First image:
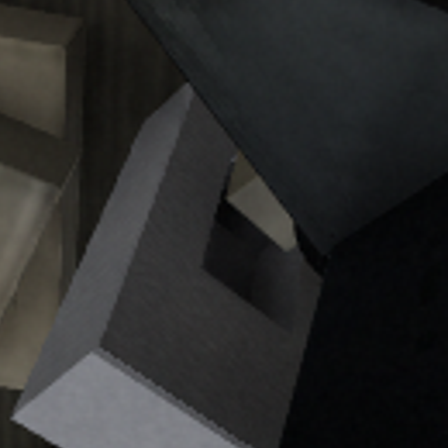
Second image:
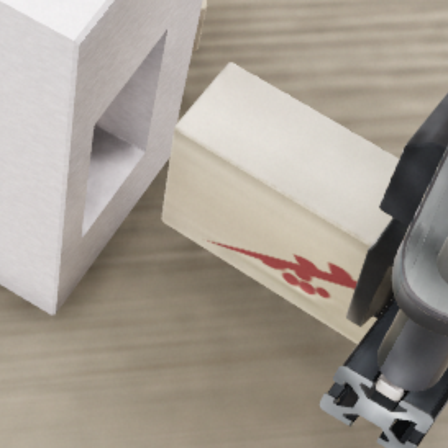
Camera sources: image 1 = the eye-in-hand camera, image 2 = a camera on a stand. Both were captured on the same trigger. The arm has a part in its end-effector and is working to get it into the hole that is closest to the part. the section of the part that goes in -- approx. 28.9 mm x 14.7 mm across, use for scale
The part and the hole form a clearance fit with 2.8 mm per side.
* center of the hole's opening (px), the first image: [260, 238]
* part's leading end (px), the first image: [266, 176]
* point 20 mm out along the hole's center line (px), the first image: [338, 175]
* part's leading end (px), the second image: [192, 144]
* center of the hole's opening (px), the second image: [122, 139]
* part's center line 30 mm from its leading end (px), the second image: [357, 244]
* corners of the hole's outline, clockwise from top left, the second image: [167, 27], [145, 151], [81, 239], [94, 125]
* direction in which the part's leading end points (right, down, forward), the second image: [-0.79, -0.54, 0.29]
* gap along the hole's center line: 9 mm
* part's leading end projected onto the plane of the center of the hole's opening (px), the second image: [144, 118]
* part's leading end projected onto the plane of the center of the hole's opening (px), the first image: [232, 204]
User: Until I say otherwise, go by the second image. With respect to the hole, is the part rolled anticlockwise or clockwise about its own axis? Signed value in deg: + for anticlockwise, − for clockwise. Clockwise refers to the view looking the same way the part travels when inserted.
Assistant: 1.0
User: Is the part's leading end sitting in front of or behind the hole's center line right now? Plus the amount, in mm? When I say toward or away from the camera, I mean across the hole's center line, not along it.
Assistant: behind, 6 mm
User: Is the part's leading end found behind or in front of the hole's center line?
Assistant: behind
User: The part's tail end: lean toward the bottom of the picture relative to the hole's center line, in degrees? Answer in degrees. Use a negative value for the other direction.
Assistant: 2.4
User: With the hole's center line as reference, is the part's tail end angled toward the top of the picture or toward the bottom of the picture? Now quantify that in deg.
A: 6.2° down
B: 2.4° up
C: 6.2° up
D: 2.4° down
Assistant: D
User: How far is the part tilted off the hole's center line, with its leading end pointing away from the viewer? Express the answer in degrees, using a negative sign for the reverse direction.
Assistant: 3.5
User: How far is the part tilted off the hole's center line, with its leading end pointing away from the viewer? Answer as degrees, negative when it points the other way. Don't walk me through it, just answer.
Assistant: 3.5
